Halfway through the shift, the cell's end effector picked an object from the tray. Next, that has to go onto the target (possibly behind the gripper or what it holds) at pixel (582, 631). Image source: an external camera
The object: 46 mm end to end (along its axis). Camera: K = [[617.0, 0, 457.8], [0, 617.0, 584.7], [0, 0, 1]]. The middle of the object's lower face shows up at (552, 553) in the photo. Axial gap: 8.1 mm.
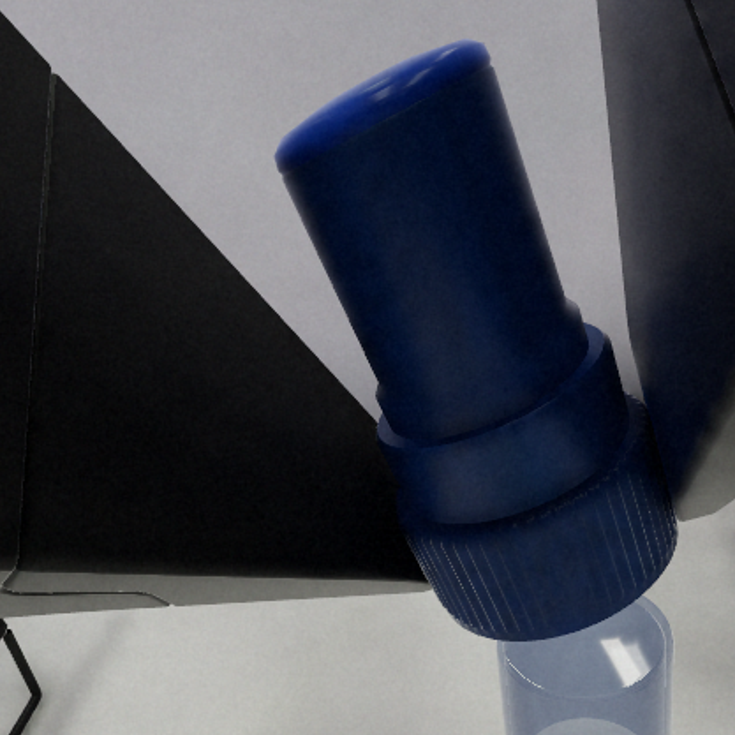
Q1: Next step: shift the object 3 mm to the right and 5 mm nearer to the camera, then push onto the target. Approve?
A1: No. Tilt the object's rear end 14° to the right and 2° further from the camera, pivoting on its leading end. Then make that move, and guide it straight on.

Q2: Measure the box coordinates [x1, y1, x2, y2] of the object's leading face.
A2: [442, 482, 678, 643]

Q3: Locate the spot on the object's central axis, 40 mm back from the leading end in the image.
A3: (402, 170)

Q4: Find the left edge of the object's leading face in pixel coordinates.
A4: (443, 581)

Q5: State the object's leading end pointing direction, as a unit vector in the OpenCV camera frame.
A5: [0.38, 0.72, 0.57]

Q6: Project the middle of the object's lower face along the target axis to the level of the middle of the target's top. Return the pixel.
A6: (556, 606)

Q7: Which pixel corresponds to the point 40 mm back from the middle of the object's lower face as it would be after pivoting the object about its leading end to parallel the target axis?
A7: (522, 128)
